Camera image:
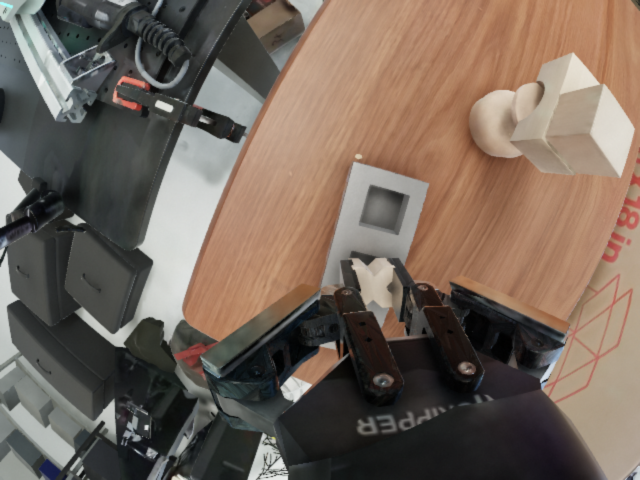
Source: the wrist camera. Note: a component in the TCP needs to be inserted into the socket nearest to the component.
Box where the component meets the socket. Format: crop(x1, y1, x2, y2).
crop(320, 220, 420, 320)
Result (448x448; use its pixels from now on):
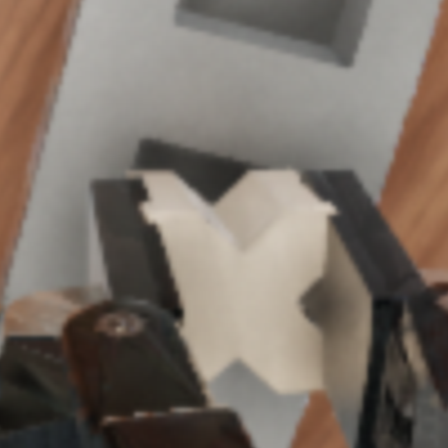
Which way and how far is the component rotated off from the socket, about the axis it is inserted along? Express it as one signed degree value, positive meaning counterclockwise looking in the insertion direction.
+14.6°
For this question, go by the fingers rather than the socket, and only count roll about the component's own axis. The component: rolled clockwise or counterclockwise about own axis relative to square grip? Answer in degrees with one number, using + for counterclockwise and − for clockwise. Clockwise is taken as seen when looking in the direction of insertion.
-1.0
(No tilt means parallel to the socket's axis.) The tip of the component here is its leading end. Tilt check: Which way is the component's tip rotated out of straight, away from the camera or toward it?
The tip is rotated 5.0° away from the camera.
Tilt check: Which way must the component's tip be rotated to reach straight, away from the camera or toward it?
The tip must be rotated 5.0° toward the camera.
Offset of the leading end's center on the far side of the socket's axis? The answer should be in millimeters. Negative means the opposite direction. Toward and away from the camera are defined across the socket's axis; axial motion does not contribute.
0
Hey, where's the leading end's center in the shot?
[208, 254]
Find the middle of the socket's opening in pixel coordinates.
[203, 243]
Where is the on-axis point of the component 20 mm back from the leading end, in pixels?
[233, 294]
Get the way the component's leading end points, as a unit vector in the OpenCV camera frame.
[0.00, -0.13, 0.99]
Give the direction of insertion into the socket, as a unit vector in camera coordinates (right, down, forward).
[0.05, -0.24, 0.97]
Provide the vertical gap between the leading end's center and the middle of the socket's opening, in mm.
5 mm
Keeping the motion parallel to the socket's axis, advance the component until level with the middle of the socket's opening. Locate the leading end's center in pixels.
[204, 240]
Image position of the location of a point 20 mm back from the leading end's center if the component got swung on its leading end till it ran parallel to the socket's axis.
[224, 310]
